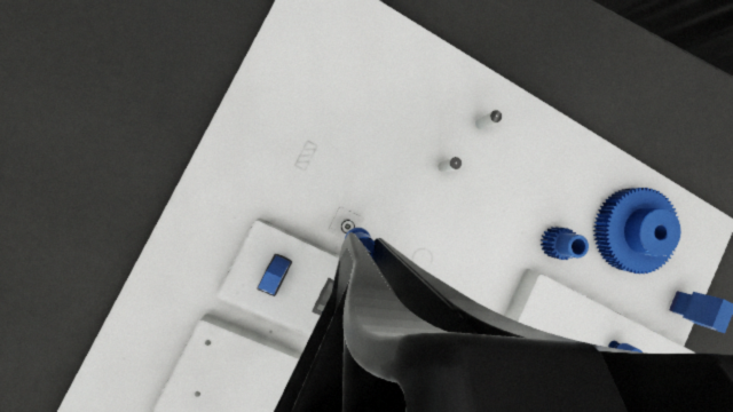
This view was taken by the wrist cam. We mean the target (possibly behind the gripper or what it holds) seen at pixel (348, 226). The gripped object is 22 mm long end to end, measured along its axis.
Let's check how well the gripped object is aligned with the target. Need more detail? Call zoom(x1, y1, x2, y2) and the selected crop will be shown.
zoom(280, 170, 400, 290)
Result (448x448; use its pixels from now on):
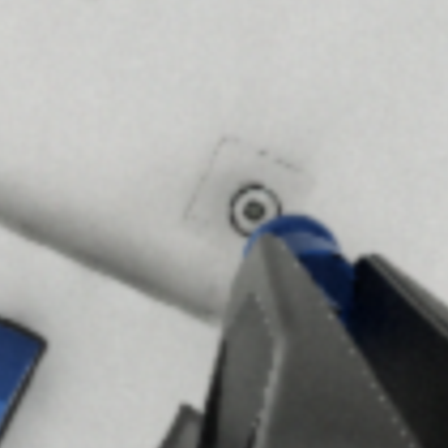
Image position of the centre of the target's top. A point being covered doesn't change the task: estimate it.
(255, 212)
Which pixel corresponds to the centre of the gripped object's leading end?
(289, 260)
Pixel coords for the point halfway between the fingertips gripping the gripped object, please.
(303, 261)
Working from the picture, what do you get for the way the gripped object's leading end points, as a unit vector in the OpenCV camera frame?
[-0.25, -0.22, 0.94]
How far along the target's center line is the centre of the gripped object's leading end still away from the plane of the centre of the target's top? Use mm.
Hard to tell when looking along the axis: probably 10 to 28 mm. A side view would settle it.
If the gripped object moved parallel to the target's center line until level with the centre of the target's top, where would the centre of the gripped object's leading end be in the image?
(279, 246)
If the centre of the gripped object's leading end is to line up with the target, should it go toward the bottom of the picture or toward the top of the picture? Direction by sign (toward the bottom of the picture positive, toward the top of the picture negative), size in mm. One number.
-5
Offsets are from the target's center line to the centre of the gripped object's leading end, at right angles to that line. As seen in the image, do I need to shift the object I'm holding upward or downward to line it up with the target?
upward
